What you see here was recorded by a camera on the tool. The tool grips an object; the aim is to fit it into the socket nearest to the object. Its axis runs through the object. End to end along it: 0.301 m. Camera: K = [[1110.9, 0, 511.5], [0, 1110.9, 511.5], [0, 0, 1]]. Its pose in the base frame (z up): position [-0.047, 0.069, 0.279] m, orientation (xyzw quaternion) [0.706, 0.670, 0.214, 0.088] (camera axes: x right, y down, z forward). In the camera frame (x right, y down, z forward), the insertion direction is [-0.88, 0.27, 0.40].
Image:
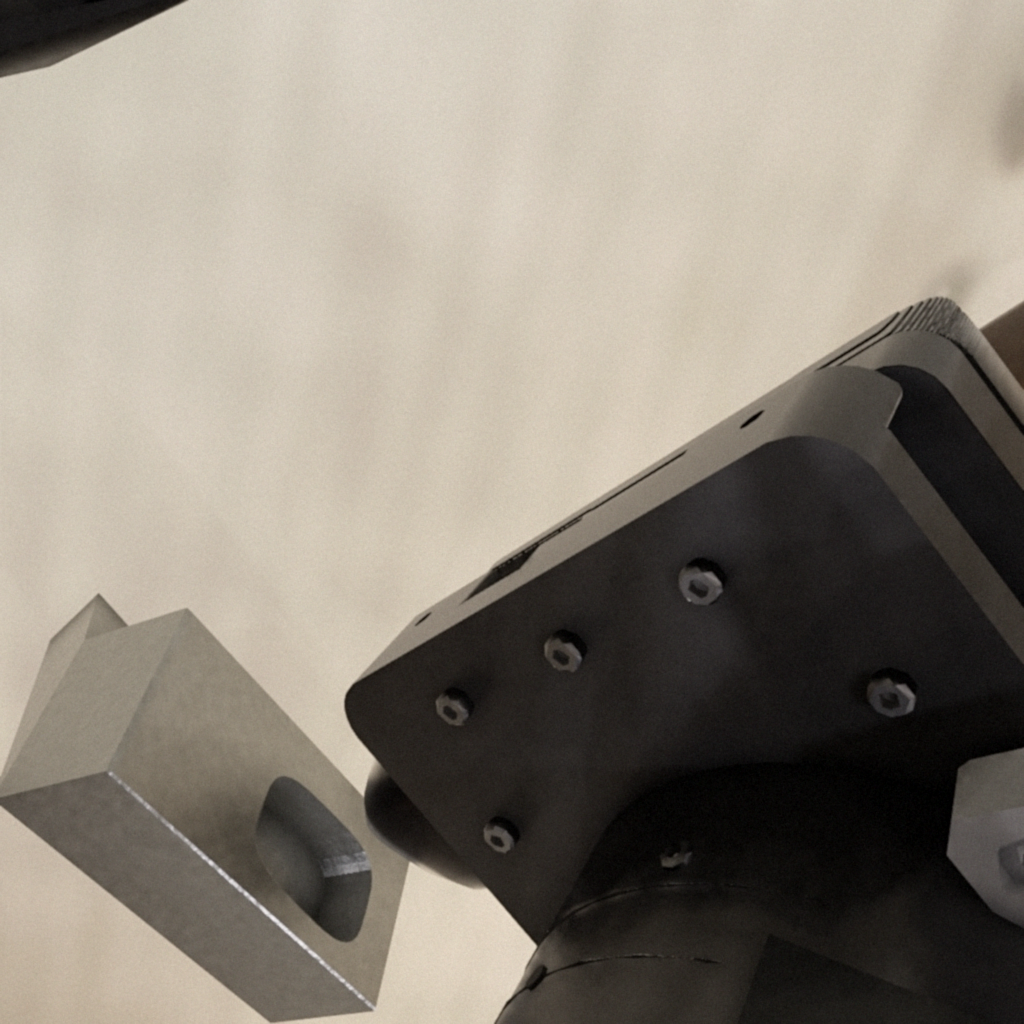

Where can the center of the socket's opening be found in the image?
x=317, y=858

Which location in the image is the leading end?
x=411, y=831

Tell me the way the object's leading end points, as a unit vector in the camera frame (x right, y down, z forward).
[-0.66, 0.50, 0.57]

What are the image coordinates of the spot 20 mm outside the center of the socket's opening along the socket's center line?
x=392, y=844

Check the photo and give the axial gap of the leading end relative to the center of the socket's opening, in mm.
13.7 mm

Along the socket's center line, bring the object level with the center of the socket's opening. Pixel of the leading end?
x=362, y=841

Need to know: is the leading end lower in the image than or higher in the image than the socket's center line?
higher

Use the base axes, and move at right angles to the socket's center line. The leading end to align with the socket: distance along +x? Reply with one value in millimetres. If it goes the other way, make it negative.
-8.0

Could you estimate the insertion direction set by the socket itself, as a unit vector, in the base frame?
[0.41, -0.82, -0.40]

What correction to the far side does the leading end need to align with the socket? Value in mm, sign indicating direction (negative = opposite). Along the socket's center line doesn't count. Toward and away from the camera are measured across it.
-18.4

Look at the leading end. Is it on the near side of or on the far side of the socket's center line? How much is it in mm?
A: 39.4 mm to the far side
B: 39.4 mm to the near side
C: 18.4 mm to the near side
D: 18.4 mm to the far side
D

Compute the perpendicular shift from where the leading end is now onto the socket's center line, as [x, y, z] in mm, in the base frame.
[-8.0, -10.4, 13.0]

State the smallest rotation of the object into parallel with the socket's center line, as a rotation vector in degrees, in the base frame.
[-6, 6, -19]

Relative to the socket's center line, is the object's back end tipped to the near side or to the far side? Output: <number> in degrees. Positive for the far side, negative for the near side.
-17

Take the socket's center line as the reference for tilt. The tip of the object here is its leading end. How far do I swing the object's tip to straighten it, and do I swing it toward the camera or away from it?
17°, toward the camera
